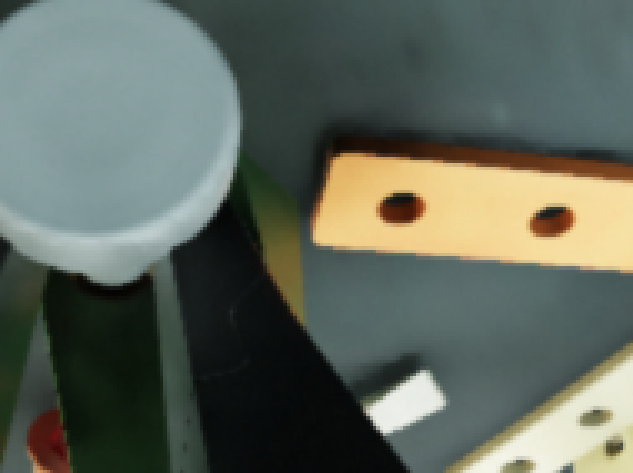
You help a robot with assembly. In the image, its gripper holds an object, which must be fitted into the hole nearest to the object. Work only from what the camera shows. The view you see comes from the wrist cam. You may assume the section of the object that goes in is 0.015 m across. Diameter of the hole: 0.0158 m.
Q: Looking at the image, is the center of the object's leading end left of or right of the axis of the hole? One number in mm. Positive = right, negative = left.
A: 0.3

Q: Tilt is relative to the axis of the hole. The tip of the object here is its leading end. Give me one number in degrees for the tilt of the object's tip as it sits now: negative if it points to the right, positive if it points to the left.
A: -2°

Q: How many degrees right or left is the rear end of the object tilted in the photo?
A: 2° left.

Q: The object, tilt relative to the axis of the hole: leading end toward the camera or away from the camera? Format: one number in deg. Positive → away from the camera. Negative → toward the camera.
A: 7

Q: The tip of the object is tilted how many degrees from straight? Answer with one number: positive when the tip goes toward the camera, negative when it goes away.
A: -7°
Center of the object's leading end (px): (113, 243)
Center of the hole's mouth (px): (111, 251)
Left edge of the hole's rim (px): (62, 254)
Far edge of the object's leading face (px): (111, 202)
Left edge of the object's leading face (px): (69, 246)
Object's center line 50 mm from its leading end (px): (95, 121)
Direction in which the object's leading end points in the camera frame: [0.03, 0.26, 0.97]
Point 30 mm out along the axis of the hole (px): (107, 166)
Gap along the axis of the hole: 2.6 mm
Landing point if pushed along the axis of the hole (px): (113, 250)
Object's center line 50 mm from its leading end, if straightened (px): (105, 76)
